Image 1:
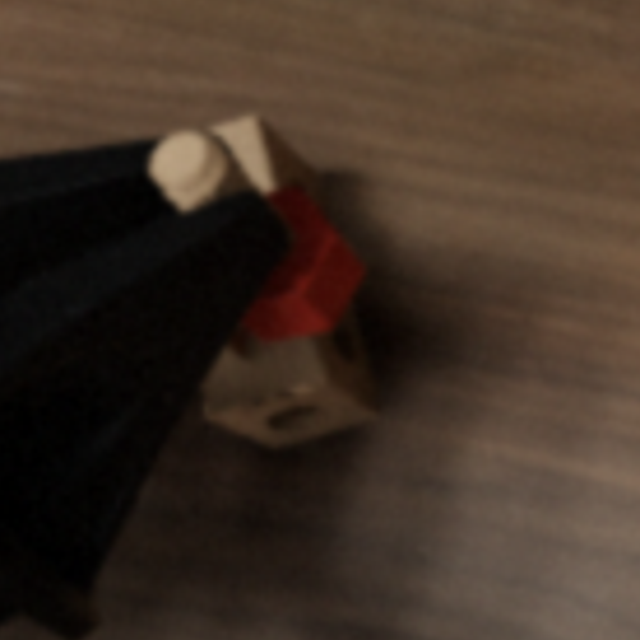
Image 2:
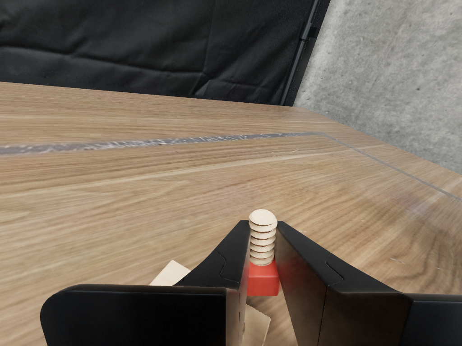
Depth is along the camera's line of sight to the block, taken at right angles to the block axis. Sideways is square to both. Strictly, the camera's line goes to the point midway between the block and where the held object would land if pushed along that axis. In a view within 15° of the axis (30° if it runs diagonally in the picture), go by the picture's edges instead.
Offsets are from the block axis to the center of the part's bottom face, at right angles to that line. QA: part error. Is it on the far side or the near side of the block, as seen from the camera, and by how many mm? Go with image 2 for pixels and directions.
Far side, 18 mm
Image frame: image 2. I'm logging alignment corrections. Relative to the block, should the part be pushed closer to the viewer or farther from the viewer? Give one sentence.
It should be pushed closer to the viewer.
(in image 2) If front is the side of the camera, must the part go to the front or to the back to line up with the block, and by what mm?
To the front, 18 mm.
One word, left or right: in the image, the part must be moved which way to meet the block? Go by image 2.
left
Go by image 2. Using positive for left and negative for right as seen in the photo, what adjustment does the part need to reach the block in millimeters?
+18 mm
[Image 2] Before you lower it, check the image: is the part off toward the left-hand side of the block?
No
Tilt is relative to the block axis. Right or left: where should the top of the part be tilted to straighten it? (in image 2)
right
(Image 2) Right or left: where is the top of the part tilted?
left
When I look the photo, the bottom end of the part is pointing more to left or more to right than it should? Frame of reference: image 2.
right
